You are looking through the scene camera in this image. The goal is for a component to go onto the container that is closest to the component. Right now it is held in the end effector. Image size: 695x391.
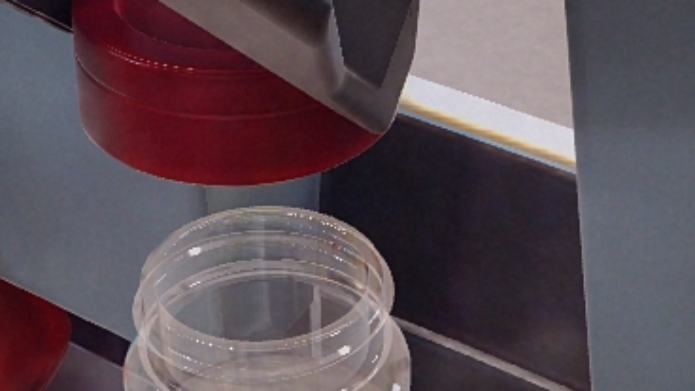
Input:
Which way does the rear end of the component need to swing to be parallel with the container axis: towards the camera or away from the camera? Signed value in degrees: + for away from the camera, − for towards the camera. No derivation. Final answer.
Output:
0
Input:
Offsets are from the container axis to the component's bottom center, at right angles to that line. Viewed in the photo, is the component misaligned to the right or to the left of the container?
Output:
Left
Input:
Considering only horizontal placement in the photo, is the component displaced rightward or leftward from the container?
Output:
It's displaced leftward.
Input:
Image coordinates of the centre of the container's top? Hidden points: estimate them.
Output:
x=261, y=272
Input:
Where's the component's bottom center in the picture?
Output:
x=239, y=100
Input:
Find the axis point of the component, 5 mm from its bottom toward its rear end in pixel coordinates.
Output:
x=237, y=68
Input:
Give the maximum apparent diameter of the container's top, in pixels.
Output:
245 px
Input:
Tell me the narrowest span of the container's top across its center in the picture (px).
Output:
145 px
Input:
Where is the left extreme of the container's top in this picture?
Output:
x=137, y=279
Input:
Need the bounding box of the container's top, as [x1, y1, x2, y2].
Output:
[139, 204, 384, 350]
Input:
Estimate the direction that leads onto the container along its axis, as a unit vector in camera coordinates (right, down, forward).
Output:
[0.02, 0.82, 0.57]
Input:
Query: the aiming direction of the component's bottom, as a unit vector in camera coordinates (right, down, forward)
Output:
[0.01, 0.82, 0.57]
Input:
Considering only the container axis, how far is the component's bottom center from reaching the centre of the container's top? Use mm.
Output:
30.1 mm
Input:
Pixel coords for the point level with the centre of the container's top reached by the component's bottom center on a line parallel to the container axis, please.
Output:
x=249, y=273
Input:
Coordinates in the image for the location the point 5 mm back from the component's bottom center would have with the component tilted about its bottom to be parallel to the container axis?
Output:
x=237, y=68
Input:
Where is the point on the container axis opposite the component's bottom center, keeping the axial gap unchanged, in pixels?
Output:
x=252, y=99
